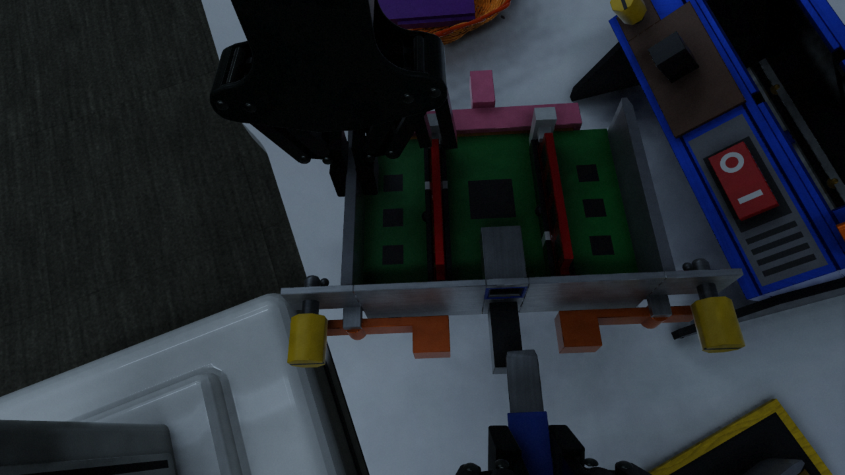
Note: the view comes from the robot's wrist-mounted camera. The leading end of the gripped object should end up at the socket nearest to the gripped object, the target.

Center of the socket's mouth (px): (505, 293)
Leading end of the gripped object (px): (521, 352)
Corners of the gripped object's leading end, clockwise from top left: (506, 350), (535, 348), (536, 353), (508, 355)
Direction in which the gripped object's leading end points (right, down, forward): [-0.01, -0.90, 0.45]
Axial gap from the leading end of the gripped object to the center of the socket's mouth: 25 mm
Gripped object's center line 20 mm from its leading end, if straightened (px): (526, 405)
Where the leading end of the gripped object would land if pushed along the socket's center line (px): (515, 291)
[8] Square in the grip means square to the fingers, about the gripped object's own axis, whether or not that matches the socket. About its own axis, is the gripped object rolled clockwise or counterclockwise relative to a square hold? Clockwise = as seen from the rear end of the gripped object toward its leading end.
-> Counterclockwise
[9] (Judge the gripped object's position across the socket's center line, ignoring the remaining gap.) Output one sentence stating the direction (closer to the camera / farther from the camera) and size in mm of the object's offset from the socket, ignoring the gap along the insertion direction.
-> The object is 2 mm closer to the camera.
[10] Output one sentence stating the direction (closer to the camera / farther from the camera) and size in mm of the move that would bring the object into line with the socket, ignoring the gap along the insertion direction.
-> Move it 2 mm farther from the camera.
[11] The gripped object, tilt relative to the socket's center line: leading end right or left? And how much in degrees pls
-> 0°
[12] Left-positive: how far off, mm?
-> -4 mm
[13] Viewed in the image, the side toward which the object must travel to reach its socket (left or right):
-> Left
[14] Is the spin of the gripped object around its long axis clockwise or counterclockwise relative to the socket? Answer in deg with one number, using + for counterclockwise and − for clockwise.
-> 10
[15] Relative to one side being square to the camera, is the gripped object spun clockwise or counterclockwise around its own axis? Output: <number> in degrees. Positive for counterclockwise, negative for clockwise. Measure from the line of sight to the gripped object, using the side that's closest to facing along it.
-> 2
